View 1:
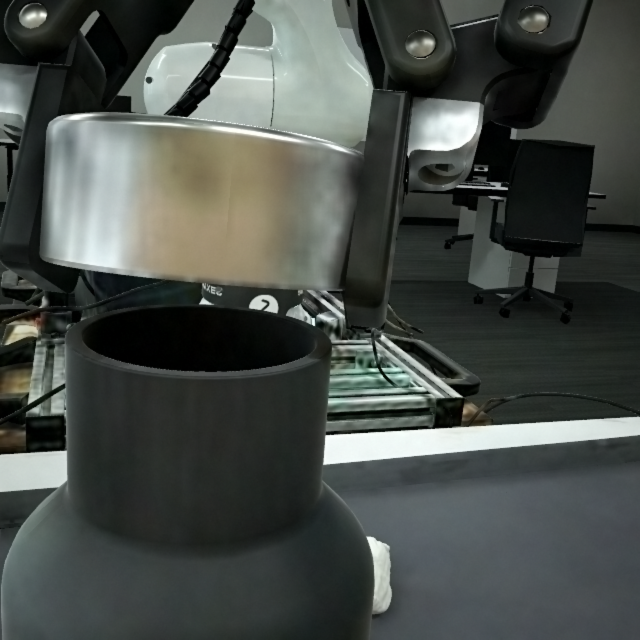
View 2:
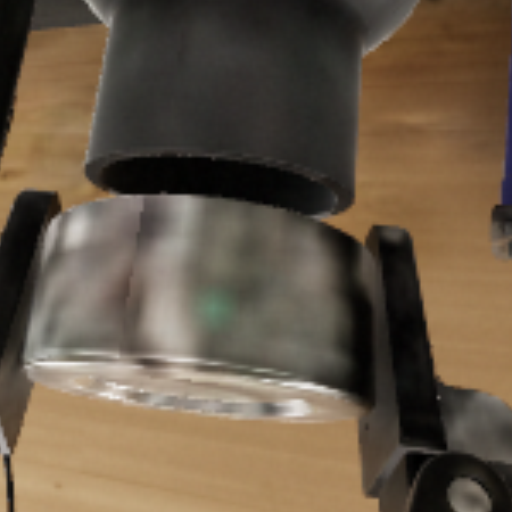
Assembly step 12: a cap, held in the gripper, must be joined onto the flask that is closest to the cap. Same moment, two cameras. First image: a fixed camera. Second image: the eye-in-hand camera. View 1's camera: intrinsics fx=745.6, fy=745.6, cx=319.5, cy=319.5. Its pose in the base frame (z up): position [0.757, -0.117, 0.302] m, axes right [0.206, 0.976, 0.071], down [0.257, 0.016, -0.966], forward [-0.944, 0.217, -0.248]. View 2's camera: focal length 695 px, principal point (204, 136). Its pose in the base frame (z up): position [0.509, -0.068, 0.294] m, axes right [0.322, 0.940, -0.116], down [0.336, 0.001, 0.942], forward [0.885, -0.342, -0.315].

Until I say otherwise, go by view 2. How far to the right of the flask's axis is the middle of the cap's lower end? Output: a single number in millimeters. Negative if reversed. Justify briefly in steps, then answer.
Leading end at (209, 255), flask at (217, 192)
Gap along the axis ≈ 11.4 mm
Pushed straight on, it lands at (216, 192)
Its miss has a component of 0.5 px to the left
Scale that way ≈ 5.59 px/mm
Offset = 0.5 / 5.59 = 0.1 mm
So: -0.1
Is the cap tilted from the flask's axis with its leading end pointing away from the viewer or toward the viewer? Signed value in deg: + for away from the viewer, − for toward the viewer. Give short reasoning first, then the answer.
If it were straight, the cap would be seen about 81° from end-on
It's seen about 73° from end-on
Its back end leans 81 - 73 = 8° toward the viewer, so its leading end points away from the viewer
So: +8
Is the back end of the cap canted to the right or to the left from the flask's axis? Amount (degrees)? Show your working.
Leading end at (209, 255)
20 mm back along its center line: (197, 375)
If it were straight, that would be at (195, 376)
The difference has a component of 1.2 px to the right
At about 6.15 px/mm, that's 1.2 / 6.15 = 0.2 mm
Its back end leans asin(0.2 / 20) = 1° that way, so its leading end points to the left
So: right, 1 degree
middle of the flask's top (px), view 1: (202, 334)
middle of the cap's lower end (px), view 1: (204, 273)
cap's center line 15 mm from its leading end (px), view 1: (211, 189)
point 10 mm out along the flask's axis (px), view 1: (204, 281)
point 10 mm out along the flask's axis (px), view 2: (210, 247)
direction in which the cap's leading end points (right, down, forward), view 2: [0.10, -0.89, 0.45]
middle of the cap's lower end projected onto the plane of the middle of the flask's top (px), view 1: (202, 333)
